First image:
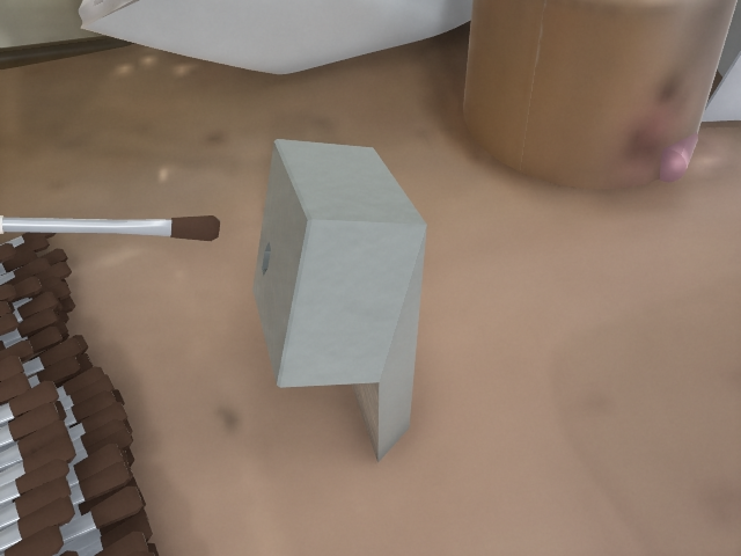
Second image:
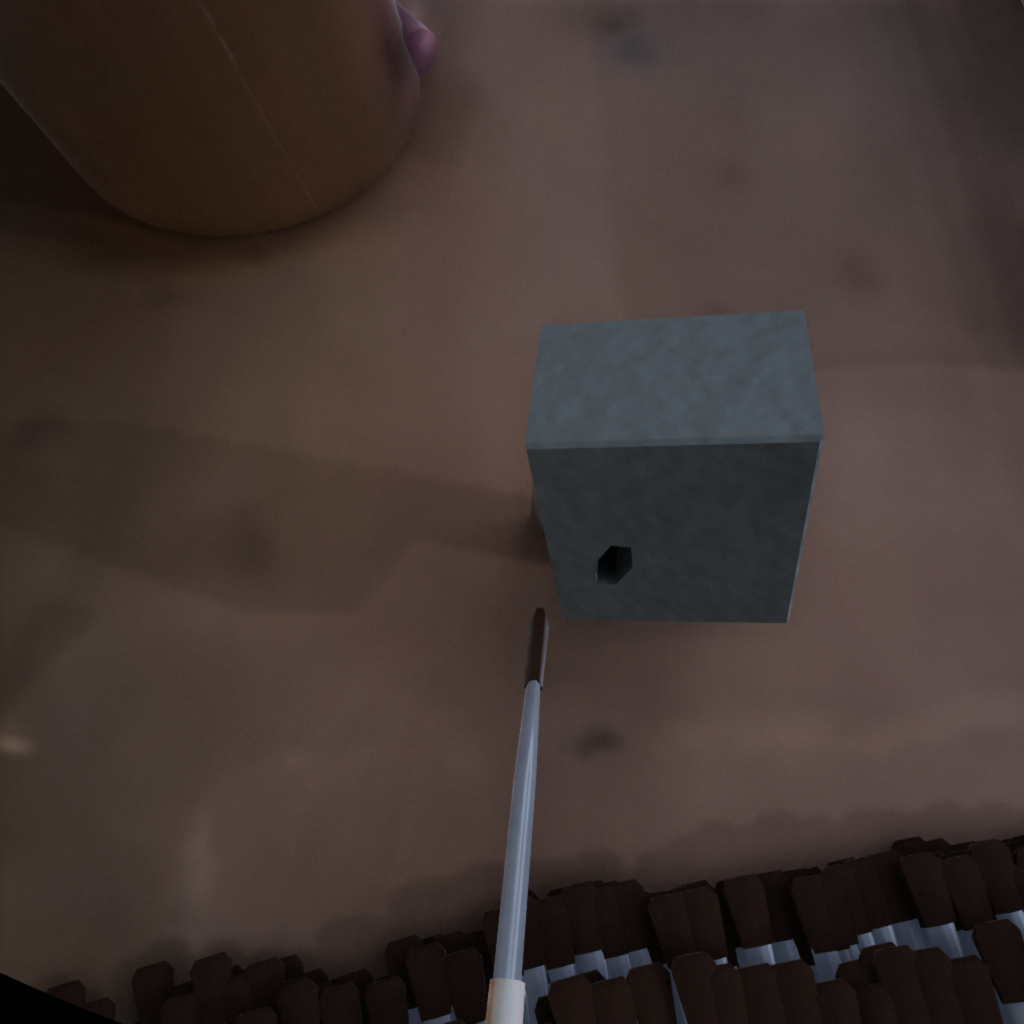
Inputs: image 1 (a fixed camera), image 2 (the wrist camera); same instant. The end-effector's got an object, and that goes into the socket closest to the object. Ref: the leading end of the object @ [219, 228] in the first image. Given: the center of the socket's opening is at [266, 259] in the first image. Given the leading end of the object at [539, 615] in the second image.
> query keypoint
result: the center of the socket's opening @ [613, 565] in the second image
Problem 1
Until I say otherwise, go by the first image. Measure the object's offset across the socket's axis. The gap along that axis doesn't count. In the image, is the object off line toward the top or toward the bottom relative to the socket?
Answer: Toward the top
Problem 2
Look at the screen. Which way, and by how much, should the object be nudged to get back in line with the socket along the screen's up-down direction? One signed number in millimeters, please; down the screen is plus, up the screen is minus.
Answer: +6 mm
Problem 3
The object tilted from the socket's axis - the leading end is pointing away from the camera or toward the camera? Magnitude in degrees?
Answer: away, 0.4°
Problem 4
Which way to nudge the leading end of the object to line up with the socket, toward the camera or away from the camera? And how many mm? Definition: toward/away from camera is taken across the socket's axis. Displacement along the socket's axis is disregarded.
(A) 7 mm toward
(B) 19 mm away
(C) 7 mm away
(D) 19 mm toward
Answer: A
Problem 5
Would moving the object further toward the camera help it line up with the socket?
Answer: Yes
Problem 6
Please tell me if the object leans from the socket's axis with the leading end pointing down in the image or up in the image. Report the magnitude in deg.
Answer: up, 1.2°
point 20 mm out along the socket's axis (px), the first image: [167, 257]
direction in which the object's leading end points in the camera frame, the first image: [0.93, -0.01, 0.36]
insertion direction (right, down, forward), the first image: [0.93, 0.01, 0.36]
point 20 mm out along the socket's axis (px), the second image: [606, 704]
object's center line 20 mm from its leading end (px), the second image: [526, 769]
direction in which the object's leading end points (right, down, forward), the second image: [0.10, -0.79, 0.60]
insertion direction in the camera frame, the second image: [0.11, -0.78, 0.61]
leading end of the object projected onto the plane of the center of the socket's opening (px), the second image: [545, 557]
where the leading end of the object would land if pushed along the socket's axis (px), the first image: [260, 230]
